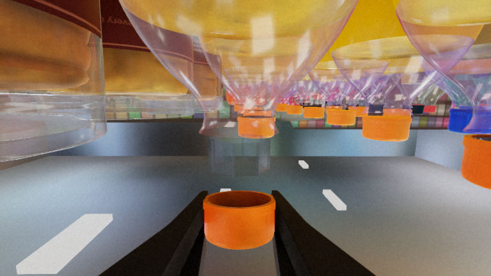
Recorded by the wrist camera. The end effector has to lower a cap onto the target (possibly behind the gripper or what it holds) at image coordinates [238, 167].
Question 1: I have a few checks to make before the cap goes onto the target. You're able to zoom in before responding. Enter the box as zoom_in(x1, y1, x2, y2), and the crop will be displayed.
zoom_in(150, 110, 290, 250)
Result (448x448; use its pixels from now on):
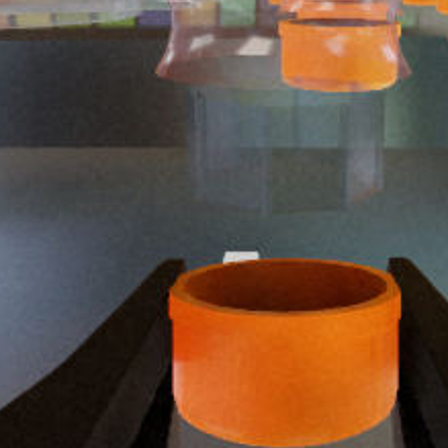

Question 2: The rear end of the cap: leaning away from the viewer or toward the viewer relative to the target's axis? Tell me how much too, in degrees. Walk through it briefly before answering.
Leading end at (286, 283)
10 mm back along its center line: (285, 356)
If it were straight, that would be at (285, 351)
The difference has a component of 6.4 px toward the viewer
At about 3.7 px/mm, that's 6.4 / 3.7 = 1.7 mm
Its rear end leans asin(1.7 / 10) = 10° that way, so its leading end points away from the viewer
Final answer: 10 degrees toward

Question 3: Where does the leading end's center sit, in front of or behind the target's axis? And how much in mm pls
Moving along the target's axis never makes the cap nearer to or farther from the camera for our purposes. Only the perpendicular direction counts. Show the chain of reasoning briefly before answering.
Leading end at (286, 283), target at (283, 183)
Gap along the axis ≈ 14.0 mm
Pushed straight on, it lands at (286, 183)
Its miss has a component of 0.1 px toward the viewer
Scale that way ≈ 2.15 px/mm
Offset = 0.1 / 2.15 = 0.0 mm
Final answer: 0.0 mm

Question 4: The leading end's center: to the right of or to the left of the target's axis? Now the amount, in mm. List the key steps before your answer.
Leading end at (286, 283), target at (283, 183)
Gap along the axis ≈ 14.0 mm
Pushed straight on, it lands at (286, 183)
Its miss has a component of 2.7 px to the right
Scale that way ≈ 7.5 px/mm
Offset = 2.7 / 7.5 = 0.4 mm
Final answer: 0.4 mm right

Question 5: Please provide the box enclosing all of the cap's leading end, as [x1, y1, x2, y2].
[168, 258, 402, 316]

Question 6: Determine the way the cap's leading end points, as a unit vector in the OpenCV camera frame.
[0.00, -1.00, 0.01]

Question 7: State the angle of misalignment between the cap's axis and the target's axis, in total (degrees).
10
